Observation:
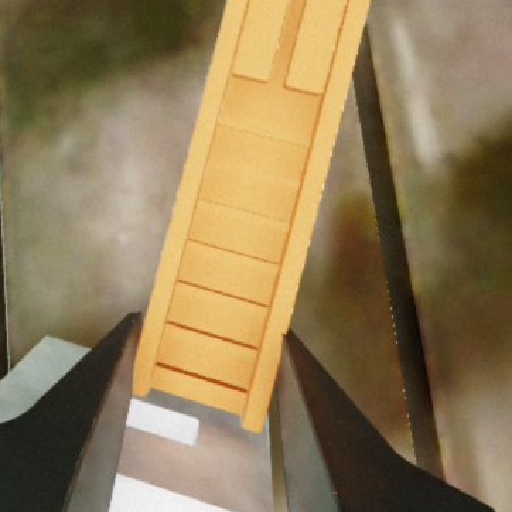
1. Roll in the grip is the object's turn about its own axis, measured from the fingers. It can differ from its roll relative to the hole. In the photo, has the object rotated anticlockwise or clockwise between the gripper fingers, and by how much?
It has rotated 2° clockwise between the fingers.
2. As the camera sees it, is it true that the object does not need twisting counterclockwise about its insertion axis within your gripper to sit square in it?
No
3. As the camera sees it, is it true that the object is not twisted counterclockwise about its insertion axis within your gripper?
Yes
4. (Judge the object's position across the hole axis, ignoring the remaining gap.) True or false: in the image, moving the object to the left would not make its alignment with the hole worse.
True
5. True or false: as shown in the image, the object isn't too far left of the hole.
True
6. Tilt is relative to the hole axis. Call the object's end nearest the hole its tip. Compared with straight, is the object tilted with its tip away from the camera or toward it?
It's tilted with its tip toward the camera.
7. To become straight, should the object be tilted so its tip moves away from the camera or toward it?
It should be tilted so its tip moves away from the camera.
